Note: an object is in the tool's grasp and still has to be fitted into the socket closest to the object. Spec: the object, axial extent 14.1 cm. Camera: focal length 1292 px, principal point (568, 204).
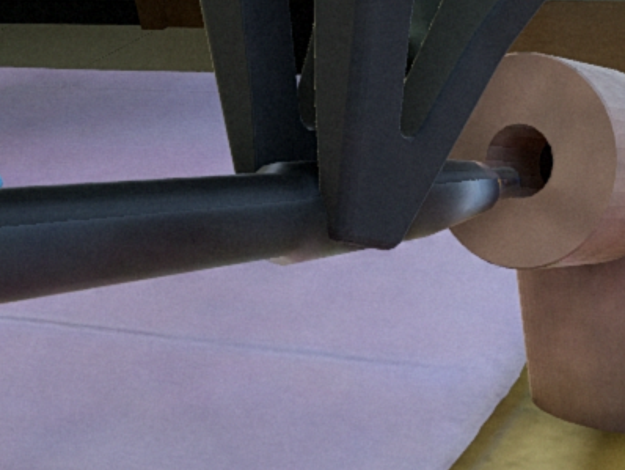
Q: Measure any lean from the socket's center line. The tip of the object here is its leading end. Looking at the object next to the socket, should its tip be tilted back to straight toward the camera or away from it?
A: Its tip should be tilted back toward the camera.
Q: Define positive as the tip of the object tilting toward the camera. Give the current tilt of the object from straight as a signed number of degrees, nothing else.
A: -3
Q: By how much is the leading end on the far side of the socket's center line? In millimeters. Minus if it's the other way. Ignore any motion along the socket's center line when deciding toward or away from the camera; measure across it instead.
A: 1
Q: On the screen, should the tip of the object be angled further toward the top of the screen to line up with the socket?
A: No
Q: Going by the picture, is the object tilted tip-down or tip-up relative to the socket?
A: tip-up
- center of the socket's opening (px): (519, 160)
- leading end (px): (506, 182)
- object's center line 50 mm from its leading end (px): (343, 201)
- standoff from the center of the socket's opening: 2 mm
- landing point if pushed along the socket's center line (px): (513, 182)
